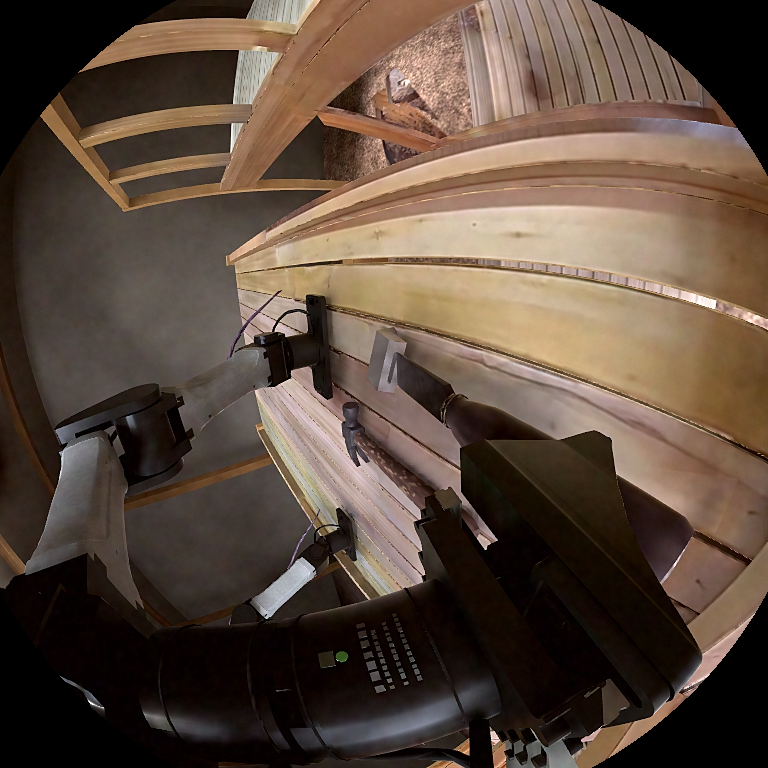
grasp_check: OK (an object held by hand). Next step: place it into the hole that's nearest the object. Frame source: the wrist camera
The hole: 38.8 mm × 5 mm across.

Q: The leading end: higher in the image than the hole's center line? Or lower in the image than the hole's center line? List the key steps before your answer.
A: Leading end at (397, 368), hole at (392, 368)
Gap along the axis ≈ 15.8 mm
Pushed straight in, it lands at (392, 363)
Its miss has a component of 4.3 px up in the image
Scale that way ≈ 0.82 px/mm
Offset = 4.3 / 0.82 = 5.2 mm
So: Higher

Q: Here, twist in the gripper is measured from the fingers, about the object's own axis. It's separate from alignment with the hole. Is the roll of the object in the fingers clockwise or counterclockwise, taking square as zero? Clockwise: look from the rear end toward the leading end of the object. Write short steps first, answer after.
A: Across its leading end, its midline runs from (396, 352) to (397, 384)
Square in the fingers, that would run from (394, 352) to (399, 384)
So it's rolled about 7° clockwise
So: Clockwise

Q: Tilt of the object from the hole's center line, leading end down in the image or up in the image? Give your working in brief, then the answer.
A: Leading end at (397, 368)
50 mm back along its center line: (416, 382)
If it were straight, that would be at (414, 386)
The difference has a component of 3.6 px up in the image
At about 0.97 px/mm, that's 3.6 / 0.97 = 3.7 mm
Its rear end leans asin(3.7 / 50) = 4° that way, so its leading end points down in the image
So: Down

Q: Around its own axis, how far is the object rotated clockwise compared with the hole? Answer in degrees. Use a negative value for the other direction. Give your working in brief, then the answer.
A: Across its leading end, its midline runs from (396, 352) to (397, 384)
Matched to the hole, that would run from (400, 352) to (393, 384)
So it's rolled about 15° counterclockwise
So: -15

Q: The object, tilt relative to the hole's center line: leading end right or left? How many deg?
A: Left, 2 deg
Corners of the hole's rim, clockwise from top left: (394, 351), (398, 352), (390, 383), (386, 383)
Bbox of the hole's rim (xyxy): [386, 351, 398, 383]
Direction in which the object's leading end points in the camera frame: [-0.33, -0.31, 0.89]
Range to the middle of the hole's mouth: 34.4 cm
